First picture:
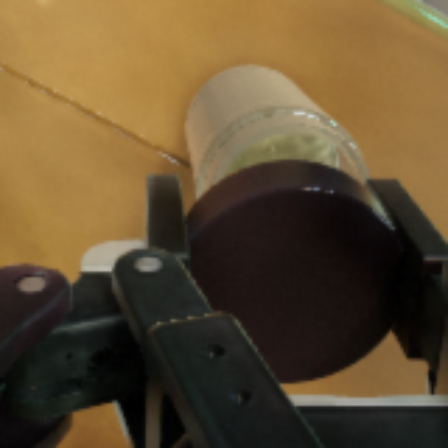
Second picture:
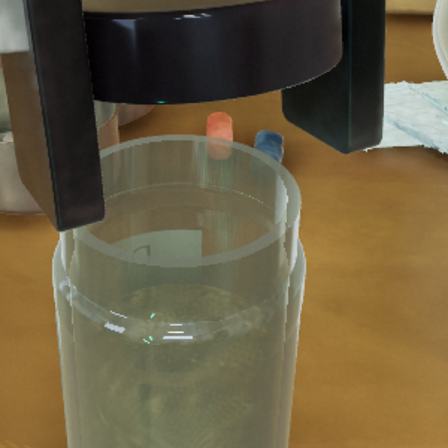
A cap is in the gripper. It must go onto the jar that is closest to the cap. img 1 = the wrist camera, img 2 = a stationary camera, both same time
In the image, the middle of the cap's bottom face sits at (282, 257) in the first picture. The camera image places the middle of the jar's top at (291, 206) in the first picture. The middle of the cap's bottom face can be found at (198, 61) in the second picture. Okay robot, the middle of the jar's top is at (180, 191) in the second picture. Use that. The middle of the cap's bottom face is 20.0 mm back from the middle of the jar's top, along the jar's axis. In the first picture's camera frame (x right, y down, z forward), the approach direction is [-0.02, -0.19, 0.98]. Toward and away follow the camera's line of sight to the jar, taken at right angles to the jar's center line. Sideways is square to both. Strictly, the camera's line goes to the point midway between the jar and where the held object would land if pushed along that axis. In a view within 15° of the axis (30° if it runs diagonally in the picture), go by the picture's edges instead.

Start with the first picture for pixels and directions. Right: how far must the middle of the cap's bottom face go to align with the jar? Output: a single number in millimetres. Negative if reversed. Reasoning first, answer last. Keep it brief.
Leading end at (282, 257), jar at (291, 206)
Gap along the axis ≈ 20.0 mm
Pushed straight on, it lands at (267, 224)
Its miss has a component of 28.6 px left
Scale that way ≈ 4.41 px/mm
Offset = 28.6 / 4.41 = 6.5 mm
Answer: 6.5

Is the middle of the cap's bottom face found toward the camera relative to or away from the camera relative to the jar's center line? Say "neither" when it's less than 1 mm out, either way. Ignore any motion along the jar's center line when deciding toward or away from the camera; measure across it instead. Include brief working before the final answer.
The first picture: leading end at (282, 257), jar at (291, 206)
The second picture: leading end at (198, 61), jar at (180, 191)
Let g be the gap along the axis, d the offset away from the first picture's camera, and s the offset to the right in the first picture
s ≈ -6.5 mm
In the first picture it looks 8.1 mm out along the axis: 0.35 g + 0.93 d + 0.05 s = 8.1
In the second picture it looks 20.1 mm out along the axis: 0.84 g + 0.33 d - 0.43 s = 20.1
Solving: g = 20.0 mm, d = 1.5 mm
Answer: away

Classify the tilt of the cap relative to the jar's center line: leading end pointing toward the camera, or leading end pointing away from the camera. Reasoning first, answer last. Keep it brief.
Leading end at (282, 257)
10 mm back along its center line: (290, 286)
If it were straight, that would be at (290, 277)
The difference has a component of 8.4 px away from the camera
At about 4.93 px/mm, that's 8.4 / 4.93 = 1.7 mm
Its back end leans asin(1.7 / 10) = 10° that way, so its leading end points toward the camera
Answer: toward
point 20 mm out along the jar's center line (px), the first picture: (308, 238)
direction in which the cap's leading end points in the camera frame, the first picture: [-0.03, -0.37, 0.93]
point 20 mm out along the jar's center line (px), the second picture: (180, 77)
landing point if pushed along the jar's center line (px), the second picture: (197, 172)
